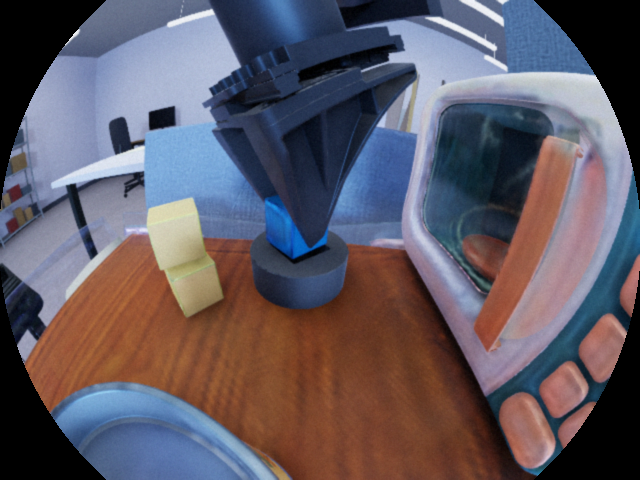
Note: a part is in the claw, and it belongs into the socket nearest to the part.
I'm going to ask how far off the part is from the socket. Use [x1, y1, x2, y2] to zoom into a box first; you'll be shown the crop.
[250, 200, 360, 310]
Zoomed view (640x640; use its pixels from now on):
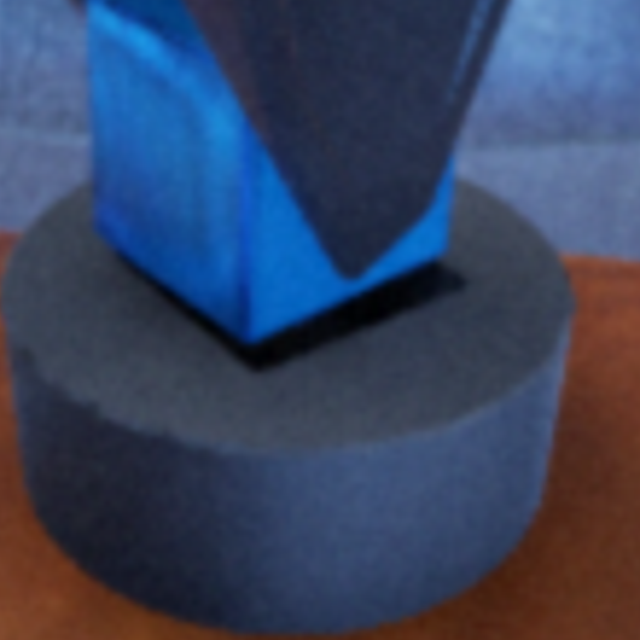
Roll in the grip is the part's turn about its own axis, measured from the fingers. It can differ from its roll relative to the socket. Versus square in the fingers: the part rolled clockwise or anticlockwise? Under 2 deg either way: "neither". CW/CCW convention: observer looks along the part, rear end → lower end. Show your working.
Across its lower end, its midline runs from (162, 289) to (363, 204)
Square in the fingers, that would run from (155, 283) to (370, 209)
So it's rolled about 5° anticlockwise
Final answer: Anticlockwise
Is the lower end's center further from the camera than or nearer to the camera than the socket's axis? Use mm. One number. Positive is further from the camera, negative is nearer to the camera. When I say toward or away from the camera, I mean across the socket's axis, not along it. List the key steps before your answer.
Lower end at (268, 244), socket at (288, 266)
Gap along the axis ≈ 2.6 mm
Pushed straight in, it lands at (267, 264)
Its miss has a component of 1.6 px further from the camera
Scale that way ≈ 4.65 px/mm
Offset = 1.6 / 4.65 = 0.3 mm
Final answer: +0.3
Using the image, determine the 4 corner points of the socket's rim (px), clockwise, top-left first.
(108, 248), (314, 180), (473, 283), (254, 375)
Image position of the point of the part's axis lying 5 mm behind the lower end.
(268, 205)
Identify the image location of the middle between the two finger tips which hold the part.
(297, 178)
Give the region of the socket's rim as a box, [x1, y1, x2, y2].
[108, 180, 473, 375]
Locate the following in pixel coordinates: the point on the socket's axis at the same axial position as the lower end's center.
(288, 246)
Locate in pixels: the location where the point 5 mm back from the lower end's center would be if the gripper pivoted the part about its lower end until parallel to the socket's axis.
(269, 205)
